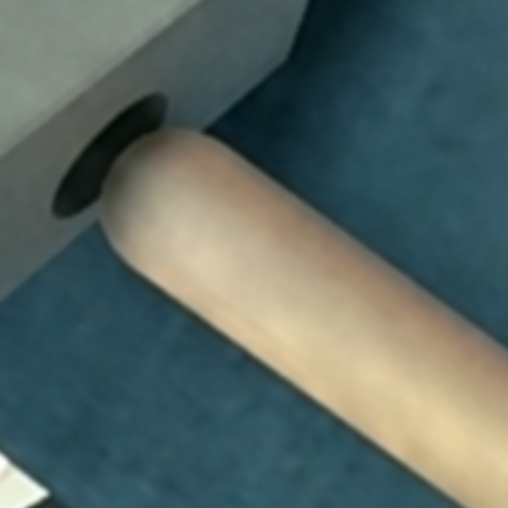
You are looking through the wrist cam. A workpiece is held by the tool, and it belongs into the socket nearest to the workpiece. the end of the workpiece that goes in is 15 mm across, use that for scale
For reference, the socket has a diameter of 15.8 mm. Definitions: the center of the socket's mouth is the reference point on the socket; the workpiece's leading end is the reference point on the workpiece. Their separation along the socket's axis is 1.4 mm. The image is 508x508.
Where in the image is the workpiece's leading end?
[134, 174]
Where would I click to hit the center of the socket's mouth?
[110, 156]
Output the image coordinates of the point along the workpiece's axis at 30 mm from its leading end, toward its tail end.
[384, 359]
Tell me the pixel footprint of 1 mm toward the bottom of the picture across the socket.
10.6
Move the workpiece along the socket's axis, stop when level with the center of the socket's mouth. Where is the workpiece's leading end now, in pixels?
[122, 163]
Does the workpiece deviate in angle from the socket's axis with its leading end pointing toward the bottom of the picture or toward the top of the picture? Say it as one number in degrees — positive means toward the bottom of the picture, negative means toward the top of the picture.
5
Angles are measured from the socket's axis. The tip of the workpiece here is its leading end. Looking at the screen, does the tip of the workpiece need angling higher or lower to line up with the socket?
Higher
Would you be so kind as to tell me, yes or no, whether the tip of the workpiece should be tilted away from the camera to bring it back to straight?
No
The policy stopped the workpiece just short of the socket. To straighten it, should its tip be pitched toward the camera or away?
Its tip should be pitched toward the camera.
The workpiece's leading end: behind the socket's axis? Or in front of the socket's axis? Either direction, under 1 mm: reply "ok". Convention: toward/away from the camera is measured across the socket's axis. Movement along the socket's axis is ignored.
behind
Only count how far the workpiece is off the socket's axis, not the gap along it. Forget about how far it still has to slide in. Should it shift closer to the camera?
Yes
